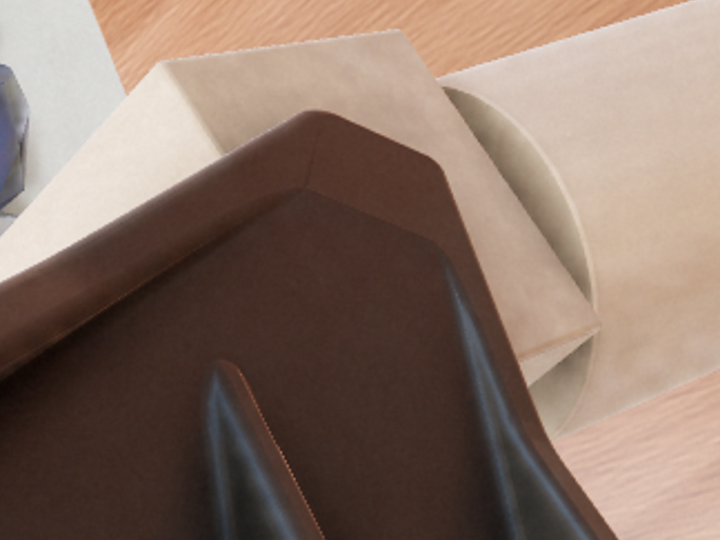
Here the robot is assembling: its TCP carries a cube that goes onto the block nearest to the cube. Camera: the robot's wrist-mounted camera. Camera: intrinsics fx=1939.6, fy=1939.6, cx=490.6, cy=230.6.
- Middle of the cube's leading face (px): (384, 279)
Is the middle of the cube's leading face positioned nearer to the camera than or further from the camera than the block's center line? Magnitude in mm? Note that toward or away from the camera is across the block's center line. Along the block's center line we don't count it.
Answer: Further, 2.7 mm
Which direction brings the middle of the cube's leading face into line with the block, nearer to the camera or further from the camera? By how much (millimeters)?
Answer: Nearer, 2.7 mm
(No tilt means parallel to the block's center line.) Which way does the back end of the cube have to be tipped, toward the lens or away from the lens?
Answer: Away from the lens
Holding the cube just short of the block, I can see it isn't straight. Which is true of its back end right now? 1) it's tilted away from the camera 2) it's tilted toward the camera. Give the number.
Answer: 2
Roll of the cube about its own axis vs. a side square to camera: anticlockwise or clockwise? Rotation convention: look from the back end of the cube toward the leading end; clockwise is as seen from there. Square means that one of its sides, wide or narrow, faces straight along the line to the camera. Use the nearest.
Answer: Anticlockwise
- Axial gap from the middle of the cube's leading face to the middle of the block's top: 5.1 mm
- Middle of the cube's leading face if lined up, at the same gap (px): (408, 288)
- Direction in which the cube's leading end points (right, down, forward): [0.53, -0.17, 0.83]
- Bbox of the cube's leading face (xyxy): [189, 25, 608, 516]
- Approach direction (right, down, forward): [0.73, -0.23, 0.64]
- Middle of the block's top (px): (456, 273)
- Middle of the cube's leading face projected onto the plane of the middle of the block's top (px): (432, 263)
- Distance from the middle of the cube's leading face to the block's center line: 3.0 mm
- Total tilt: 16.0 deg
